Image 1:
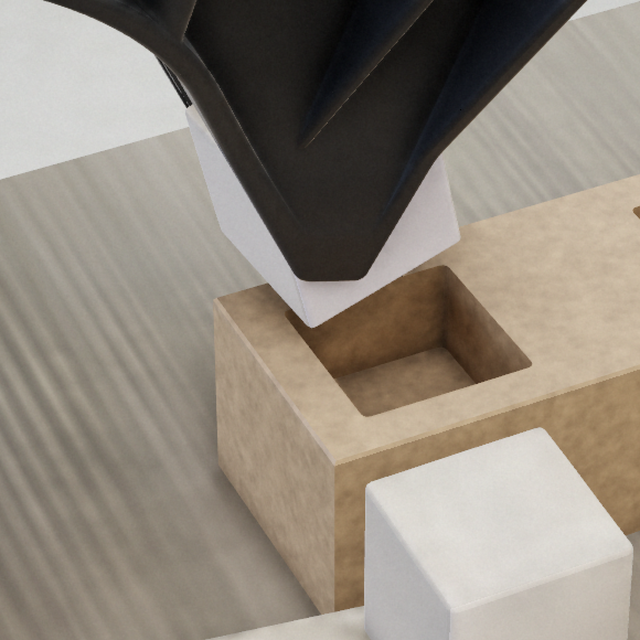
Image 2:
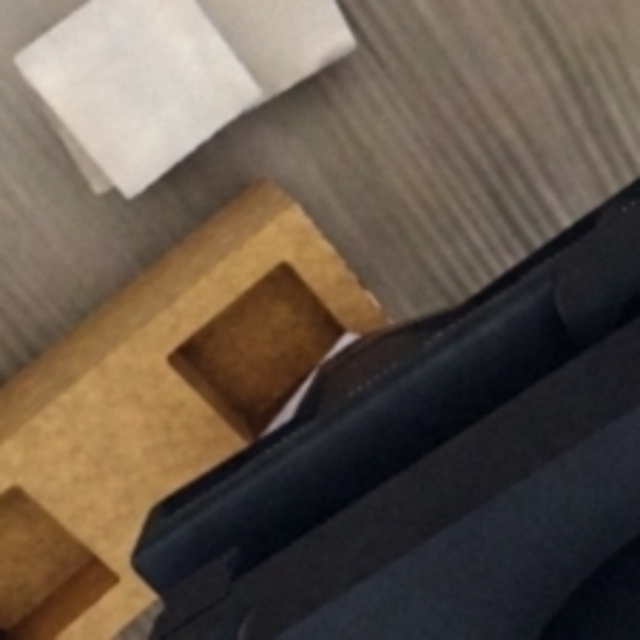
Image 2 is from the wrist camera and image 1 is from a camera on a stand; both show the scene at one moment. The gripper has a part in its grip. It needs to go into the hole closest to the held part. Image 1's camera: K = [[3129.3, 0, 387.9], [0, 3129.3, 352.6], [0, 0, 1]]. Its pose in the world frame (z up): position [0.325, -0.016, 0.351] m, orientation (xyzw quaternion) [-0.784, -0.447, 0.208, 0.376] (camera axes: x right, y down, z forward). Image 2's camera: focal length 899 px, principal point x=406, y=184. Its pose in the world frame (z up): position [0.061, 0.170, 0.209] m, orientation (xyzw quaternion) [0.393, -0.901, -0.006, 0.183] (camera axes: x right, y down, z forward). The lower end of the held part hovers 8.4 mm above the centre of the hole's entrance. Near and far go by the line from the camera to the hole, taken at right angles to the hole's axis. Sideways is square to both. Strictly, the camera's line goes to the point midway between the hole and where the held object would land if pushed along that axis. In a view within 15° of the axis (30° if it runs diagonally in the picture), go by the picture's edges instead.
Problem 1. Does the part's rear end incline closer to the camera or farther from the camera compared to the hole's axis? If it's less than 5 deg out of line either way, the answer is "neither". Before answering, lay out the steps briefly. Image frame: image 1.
If it were straight, the part would be seen about 53° from end-on
It's seen about 43° from end-on
Its rear end leans 53 - 43 = 10° closer to the camera, so its leading end points farther from the camera
So: closer
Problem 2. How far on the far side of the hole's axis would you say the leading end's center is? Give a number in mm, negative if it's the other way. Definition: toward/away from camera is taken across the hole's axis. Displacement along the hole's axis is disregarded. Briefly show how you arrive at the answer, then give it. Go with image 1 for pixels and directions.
Image 1: leading end at x=339, y=234, hole at x=407, y=338
Image 2: leading end at x=350, y=434, hole at x=272, y=359
Let g be the gap along the axis, d the offset away from image 1's camera, and s the offset to the right in image 1
s ≈ -11.0 mm
In image 1 it looks 16.8 mm out along the axis: 0.78 g + 0.63 d + 0.01 s = 16.8
In image 2 it looks 20.6 mm out along the axis: 0.38 g + 0.89 d - 0.24 s = 20.6
Solving: g = 8.2 mm, d = 16.7 mm
So: 16.7
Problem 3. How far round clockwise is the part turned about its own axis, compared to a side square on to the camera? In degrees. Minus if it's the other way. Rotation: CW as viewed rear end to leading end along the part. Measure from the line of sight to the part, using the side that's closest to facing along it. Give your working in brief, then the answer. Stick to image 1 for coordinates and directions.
Across its leading end, its midline runs from x=263, y=279 to x=415, y=189
Square to the camera, that would run from x=252, y=258 to x=427, y=210
So it's rolled about 21° counterclockwise
So: -21
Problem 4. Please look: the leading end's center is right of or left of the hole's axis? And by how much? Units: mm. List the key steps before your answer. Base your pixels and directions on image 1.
Leading end at x=339, y=234, hole at x=407, y=338
Gap along the axis ≈ 8.4 mm
Pushed straight in, it lands at x=339, y=275
Its miss has a component of 67.9 px left
Scale that way ≈ 6.16 px/mm
Offset = 67.9 / 6.16 = 11.0 mm
So: 11.0 mm left
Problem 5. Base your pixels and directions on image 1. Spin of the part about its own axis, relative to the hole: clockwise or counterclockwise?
counterclockwise
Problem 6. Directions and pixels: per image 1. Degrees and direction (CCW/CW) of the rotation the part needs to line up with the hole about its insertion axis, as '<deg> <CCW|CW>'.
5 CW
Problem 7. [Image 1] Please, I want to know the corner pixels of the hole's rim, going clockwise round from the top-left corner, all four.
x=282, y=311, x=448, y=262, x=534, y=365, x=363, y=419
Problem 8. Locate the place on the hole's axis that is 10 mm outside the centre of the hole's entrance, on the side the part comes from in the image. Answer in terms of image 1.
x=408, y=289
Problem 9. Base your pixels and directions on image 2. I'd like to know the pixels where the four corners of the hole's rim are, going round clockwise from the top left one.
x=163, y=358, x=285, y=256, x=372, y=361, x=259, y=459
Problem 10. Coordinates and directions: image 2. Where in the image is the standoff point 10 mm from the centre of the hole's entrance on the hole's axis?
x=282, y=377
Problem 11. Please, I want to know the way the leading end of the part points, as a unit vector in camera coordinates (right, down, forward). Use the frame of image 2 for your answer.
[-0.45, 0.07, 0.89]
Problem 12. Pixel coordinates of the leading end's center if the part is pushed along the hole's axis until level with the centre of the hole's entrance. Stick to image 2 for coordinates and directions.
x=339, y=417
